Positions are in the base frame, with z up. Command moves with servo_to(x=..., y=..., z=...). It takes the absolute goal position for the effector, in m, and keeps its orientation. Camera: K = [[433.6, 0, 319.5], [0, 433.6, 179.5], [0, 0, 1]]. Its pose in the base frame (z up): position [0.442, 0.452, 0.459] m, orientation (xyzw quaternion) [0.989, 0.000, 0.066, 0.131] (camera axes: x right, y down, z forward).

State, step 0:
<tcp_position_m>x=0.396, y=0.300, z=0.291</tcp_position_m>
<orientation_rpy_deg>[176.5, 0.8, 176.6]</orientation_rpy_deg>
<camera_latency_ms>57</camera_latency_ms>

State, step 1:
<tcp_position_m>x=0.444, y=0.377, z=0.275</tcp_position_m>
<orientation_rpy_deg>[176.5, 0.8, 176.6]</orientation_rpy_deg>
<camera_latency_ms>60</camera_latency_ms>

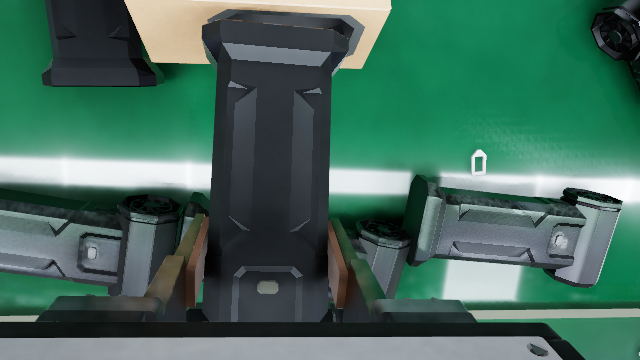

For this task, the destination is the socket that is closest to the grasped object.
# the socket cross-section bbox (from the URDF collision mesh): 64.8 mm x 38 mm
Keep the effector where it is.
servo_to(x=0.444, y=0.377, z=0.275)

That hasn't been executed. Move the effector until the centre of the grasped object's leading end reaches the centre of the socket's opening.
servo_to(x=0.450, y=0.380, z=0.252)
